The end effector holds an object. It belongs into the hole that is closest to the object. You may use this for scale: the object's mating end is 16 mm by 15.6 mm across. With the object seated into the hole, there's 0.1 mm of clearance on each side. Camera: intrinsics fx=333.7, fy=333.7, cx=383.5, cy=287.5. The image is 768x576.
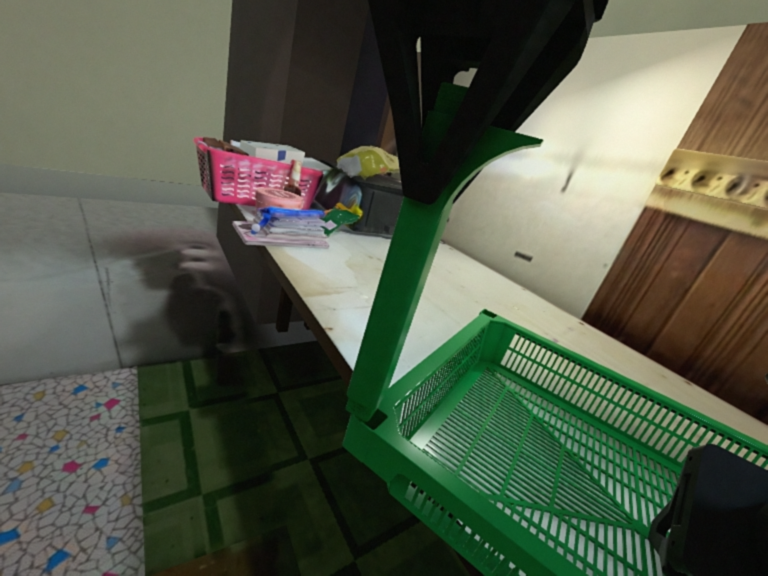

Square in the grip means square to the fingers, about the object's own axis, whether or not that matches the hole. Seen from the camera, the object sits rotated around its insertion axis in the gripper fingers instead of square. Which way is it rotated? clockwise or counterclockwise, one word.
counterclockwise

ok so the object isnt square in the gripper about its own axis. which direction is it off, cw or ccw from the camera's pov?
ccw

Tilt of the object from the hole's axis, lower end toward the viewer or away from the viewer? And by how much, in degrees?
0°

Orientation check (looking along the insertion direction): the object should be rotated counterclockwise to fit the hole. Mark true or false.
False

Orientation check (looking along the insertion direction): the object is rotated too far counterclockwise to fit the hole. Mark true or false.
True

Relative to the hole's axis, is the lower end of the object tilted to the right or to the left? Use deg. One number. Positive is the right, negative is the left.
0

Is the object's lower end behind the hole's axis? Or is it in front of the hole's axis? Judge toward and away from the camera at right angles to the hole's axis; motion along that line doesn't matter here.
in front

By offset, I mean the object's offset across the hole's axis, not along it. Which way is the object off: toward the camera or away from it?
Toward the camera, 2 mm.
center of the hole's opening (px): (370, 415)
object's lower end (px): (361, 408)
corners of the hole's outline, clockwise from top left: (352, 414), (368, 401), (388, 416), (373, 430)
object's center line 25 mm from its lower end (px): (372, 375)
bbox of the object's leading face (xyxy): [344, 395, 378, 422]
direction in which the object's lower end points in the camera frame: [-0.26, 0.88, 0.38]
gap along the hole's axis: 5 mm
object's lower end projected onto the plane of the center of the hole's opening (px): (360, 414)
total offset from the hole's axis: 7 mm
